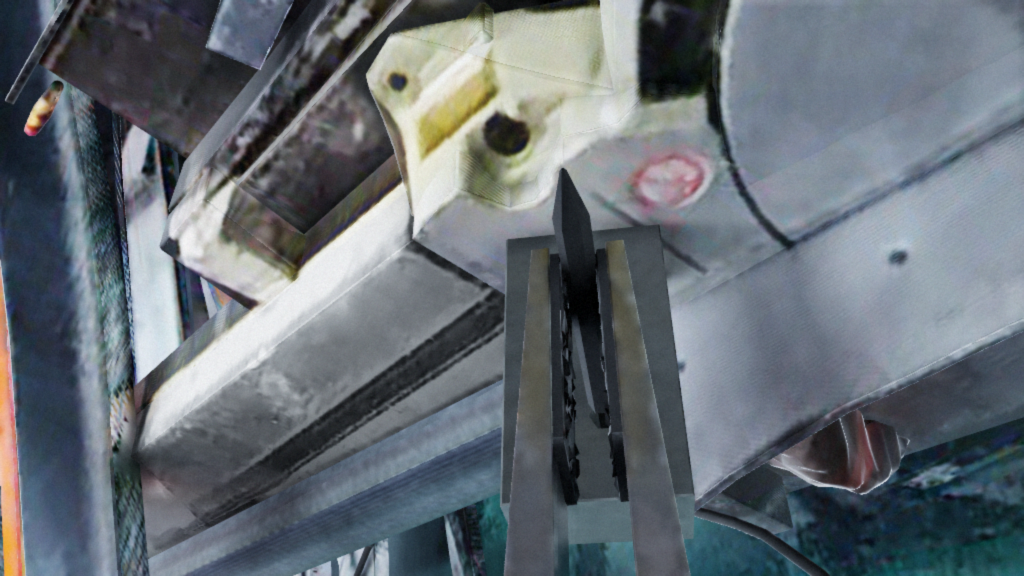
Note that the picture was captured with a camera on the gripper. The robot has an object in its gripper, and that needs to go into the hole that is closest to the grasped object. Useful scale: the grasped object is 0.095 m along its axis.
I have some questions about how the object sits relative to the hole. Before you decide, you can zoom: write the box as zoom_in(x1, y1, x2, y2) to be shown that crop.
zoom_in(500, 340, 650, 490)
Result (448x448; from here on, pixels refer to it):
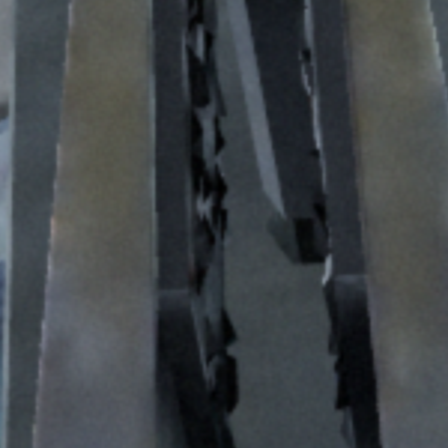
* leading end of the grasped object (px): (304, 188)
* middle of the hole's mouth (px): (315, 223)
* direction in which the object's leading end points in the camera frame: [0.17, 0.58, 0.79]
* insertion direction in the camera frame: [0.16, 0.60, 0.78]
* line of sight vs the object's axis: 28°
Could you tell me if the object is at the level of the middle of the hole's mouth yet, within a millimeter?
no
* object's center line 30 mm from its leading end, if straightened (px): (277, 17)
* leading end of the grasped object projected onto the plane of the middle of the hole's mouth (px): (314, 253)
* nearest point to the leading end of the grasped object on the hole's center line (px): (305, 157)
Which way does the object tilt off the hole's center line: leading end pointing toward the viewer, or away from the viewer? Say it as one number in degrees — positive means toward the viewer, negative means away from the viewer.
-1
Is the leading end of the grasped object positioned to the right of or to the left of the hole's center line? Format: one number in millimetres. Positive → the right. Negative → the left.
-0.5
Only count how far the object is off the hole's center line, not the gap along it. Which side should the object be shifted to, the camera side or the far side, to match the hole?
The far side, 3.4 mm.
